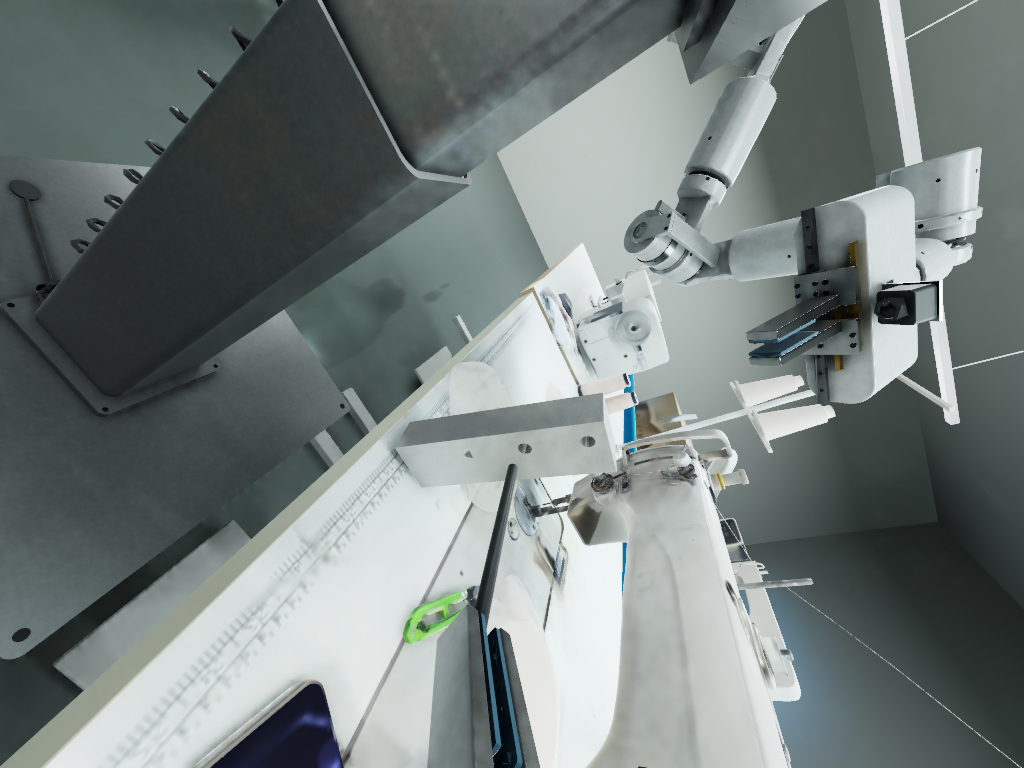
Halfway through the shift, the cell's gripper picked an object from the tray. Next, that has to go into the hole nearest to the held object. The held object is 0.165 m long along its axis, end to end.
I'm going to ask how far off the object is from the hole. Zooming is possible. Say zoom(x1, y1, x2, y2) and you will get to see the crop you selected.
zoom(450, 410, 550, 510)
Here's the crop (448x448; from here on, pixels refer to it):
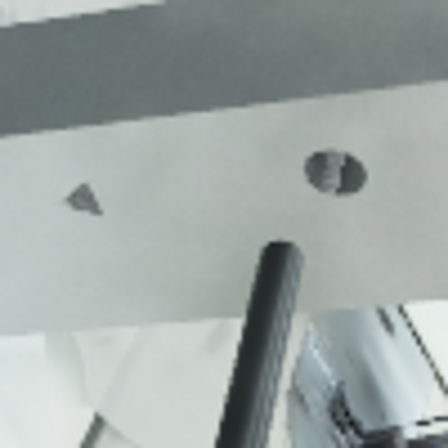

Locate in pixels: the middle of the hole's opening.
[335, 172]

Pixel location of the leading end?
[281, 258]

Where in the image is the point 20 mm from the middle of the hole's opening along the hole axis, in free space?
[316, 262]

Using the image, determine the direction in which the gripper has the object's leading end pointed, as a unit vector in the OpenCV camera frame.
[0.13, -0.38, 0.92]

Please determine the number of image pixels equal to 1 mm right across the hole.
5.9

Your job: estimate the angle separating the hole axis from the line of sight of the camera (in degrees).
46

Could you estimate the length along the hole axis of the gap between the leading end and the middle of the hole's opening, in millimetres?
22.3

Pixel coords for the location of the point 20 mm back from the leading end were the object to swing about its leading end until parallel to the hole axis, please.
[257, 360]

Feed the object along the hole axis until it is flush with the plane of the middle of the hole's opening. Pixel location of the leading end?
[305, 159]

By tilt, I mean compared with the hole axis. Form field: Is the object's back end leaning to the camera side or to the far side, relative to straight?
The back end leans 13° to the camera side.

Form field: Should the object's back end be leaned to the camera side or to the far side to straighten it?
The back end should be leaned 13° to the far side.

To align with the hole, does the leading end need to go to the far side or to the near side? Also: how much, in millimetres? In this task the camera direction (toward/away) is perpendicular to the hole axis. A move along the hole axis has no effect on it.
1.6 mm to the far side
